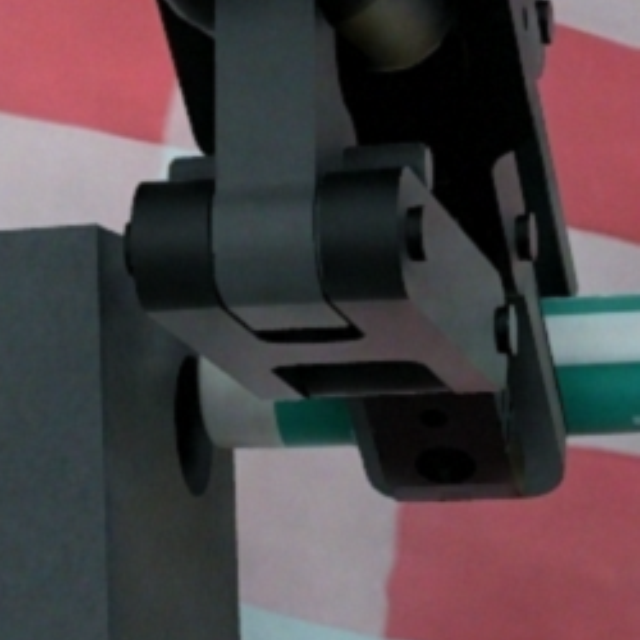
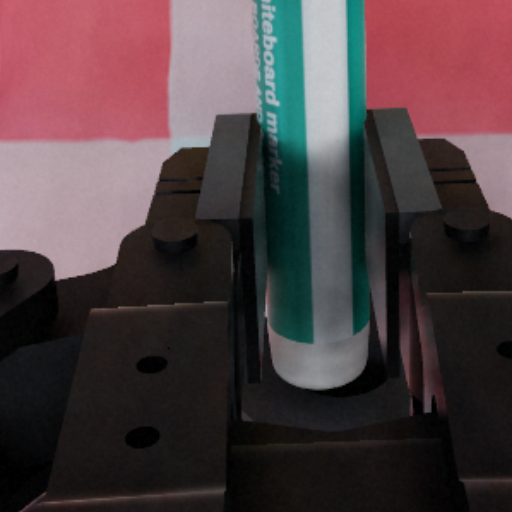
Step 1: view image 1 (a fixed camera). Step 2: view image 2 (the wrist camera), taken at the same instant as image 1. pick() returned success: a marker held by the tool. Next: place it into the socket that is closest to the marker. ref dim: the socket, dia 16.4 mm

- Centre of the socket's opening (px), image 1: (193,426)
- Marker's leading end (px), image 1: (210,384)
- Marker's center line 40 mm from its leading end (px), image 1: (558,367)
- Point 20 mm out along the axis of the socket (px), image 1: (364,416)
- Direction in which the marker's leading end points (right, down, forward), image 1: [-0.96, 0.06, 0.28]
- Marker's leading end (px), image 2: (319,365)
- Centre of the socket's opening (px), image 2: (340,363)
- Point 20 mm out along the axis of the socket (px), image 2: (339,252)
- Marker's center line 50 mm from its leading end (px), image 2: (309,56)
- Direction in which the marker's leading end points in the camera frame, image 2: [0.03, 0.94, 0.33]
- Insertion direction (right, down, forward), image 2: [0.02, 0.94, 0.35]
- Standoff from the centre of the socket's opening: 2.2 mm
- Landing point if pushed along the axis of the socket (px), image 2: (320,377)
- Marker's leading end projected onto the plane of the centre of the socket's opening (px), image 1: (191,386)
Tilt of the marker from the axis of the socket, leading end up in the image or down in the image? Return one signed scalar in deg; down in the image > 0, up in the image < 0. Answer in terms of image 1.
-0.5
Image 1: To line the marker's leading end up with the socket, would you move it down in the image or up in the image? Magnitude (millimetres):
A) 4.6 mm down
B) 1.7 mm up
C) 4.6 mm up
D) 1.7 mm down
A
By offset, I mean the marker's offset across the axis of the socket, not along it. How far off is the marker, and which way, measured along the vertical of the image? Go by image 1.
4.6 mm toward the top
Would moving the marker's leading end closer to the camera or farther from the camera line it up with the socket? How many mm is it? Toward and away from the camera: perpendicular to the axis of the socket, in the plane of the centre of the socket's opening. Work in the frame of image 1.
Farther, 0.3 mm
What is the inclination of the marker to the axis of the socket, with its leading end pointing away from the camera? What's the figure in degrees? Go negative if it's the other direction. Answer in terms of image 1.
-1.6
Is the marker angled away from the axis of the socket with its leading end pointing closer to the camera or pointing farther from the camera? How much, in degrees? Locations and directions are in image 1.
Closer, 1.6 deg
